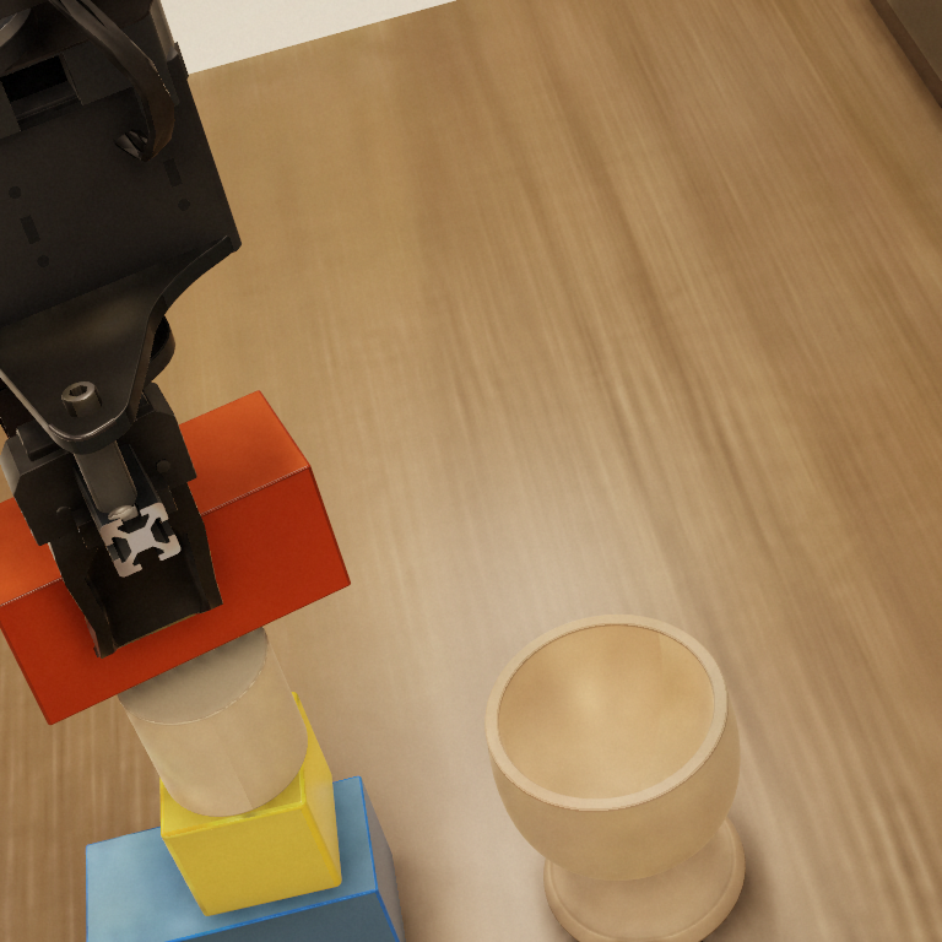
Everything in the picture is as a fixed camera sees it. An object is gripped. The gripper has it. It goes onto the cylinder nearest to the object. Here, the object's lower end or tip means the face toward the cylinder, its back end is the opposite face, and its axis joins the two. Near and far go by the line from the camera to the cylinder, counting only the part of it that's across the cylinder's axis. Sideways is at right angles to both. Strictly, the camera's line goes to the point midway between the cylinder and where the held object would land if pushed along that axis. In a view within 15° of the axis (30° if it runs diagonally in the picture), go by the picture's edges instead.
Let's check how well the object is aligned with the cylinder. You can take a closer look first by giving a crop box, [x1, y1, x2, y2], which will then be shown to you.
[0, 340, 540, 880]
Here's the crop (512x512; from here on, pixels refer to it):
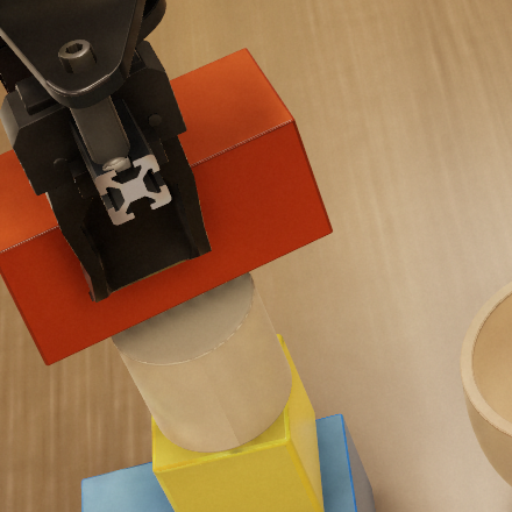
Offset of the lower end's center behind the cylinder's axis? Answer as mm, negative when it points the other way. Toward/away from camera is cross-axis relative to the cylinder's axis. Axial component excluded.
9.5
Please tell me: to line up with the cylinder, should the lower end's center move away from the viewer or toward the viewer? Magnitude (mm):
toward, 9.5 mm
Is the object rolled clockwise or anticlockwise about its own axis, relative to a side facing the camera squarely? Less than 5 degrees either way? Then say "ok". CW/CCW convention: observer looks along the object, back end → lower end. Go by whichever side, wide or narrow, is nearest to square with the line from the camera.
ok
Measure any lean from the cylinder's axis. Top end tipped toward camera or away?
away
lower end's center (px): (171, 256)
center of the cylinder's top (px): (180, 303)
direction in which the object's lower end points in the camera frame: [0.21, 0.76, 0.62]
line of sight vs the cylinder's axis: 44.1 degrees
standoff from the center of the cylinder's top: 3.5 mm
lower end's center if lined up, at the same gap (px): (175, 292)
